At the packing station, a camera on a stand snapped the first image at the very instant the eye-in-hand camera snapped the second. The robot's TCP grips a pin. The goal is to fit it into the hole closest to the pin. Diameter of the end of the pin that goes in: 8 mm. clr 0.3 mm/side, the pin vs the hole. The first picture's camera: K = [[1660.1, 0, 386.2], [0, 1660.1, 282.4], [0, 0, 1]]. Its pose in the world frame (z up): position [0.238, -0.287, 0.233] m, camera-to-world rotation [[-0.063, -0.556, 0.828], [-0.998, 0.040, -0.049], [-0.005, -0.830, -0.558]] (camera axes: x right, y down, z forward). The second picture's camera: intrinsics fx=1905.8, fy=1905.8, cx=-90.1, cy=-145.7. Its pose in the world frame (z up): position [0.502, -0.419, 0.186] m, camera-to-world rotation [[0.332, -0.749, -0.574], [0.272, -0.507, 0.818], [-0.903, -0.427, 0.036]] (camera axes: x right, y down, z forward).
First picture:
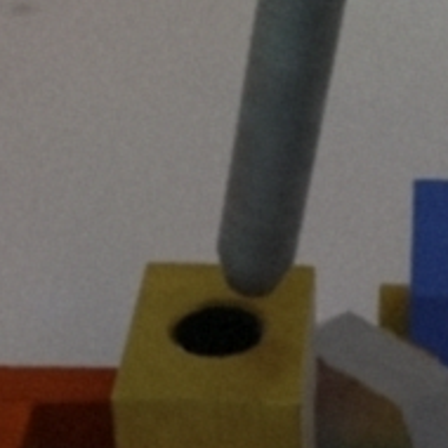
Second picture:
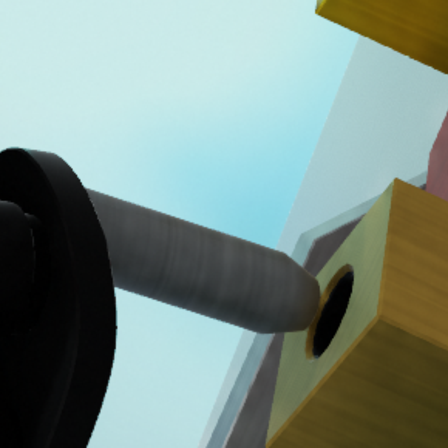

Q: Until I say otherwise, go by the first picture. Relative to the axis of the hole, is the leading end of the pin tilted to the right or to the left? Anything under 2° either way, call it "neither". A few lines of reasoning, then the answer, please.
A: Leading end at [250, 285]
20 mm back along its center line: [281, 110]
If it were straight, that would be at [239, 109]
The difference has a component of 42.3 px to the right
At about 10.62 px/mm, that's 42.3 / 10.62 = 4.0 mm
Its back end leans asin(4.0 / 20) = 12° that way, so its leading end points to the left
Answer: left
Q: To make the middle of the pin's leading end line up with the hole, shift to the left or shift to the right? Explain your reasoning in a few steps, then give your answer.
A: Leading end at [250, 285], hole at [219, 328]
Gap along the axis ≈ 3.2 mm
Pushed straight in, it lands at [251, 311]
Its miss has a component of 33.5 px to the right
Scale that way ≈ 9.91 px/mm
Offset = 33.5 / 9.91 = 3.4 mm
Answer: left
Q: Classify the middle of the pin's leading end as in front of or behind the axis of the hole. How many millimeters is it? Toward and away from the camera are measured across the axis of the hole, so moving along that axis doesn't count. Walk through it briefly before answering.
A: The first picture: leading end at [250, 285], hole at [219, 328]
The second picture: leading end at [309, 305], hole at [330, 313]
Let g be the gap along the axis, d the offset away from the first picture's camera, and s the offset to the right in the first picture
s ≈ 3.4 mm
In the first picture it looks 4.1 mm out along the axis: 0.82 g + 0.58 d - 0.01 s = 4.1
In the second picture it looks 2.0 mm out along the axis: 0.97 g - 0.16 d - 0.2 s = 2.0
Solving: g = 3.2 mm, d = 2.6 mm
Answer: 2.6 mm behind
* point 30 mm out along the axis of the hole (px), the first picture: [198, 57]
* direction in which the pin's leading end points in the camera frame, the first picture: [-0.19, 0.83, 0.53]
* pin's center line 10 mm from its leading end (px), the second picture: [214, 274]
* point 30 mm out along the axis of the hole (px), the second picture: [52, 180]
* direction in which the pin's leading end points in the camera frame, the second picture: [0.94, 0.33, 0.13]
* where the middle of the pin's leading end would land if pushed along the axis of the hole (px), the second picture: [340, 319]
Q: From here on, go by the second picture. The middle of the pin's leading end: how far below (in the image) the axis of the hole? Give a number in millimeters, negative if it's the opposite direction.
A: 0.1
